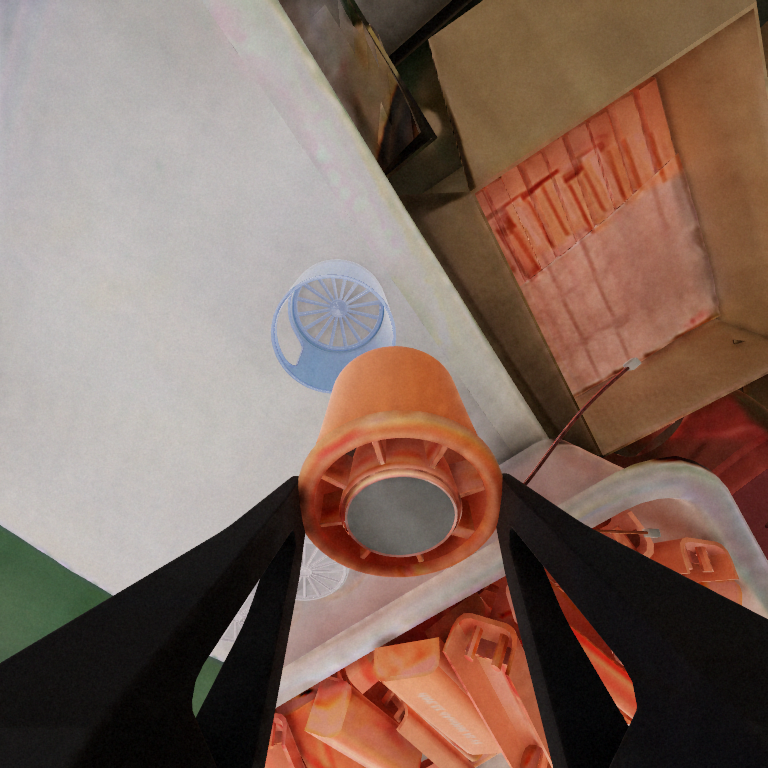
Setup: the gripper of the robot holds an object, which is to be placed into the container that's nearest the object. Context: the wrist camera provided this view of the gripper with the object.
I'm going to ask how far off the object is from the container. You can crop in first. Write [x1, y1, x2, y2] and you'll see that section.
[200, 180, 600, 580]
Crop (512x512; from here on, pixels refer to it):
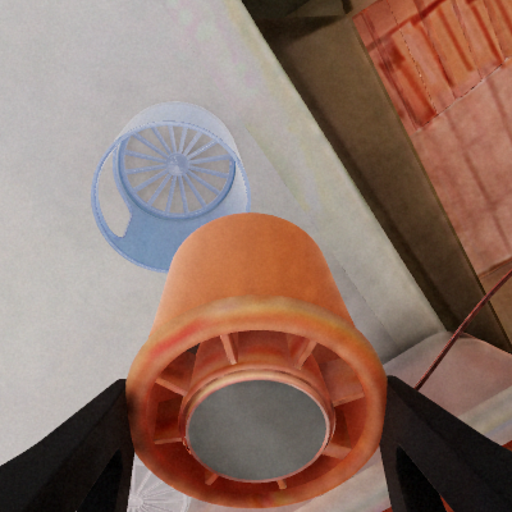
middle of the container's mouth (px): (171, 202)
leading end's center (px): (248, 286)
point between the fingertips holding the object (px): (255, 400)
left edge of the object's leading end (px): (168, 287)
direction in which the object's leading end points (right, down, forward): [-0.01, -0.47, 0.88]
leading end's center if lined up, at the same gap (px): (166, 240)
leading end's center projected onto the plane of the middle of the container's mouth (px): (240, 242)

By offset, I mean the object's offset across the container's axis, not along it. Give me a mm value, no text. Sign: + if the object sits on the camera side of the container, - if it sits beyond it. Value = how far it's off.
-16.3

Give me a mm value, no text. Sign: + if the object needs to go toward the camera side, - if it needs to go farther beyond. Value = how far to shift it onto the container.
16.3

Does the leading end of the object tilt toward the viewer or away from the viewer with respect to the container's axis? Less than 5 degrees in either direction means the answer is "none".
none

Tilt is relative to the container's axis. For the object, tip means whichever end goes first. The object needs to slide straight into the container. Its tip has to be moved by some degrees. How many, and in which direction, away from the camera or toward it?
3 degrees, away from the camera.

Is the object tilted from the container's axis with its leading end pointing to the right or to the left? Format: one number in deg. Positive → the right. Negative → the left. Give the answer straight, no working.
3

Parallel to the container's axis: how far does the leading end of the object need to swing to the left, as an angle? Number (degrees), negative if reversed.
3
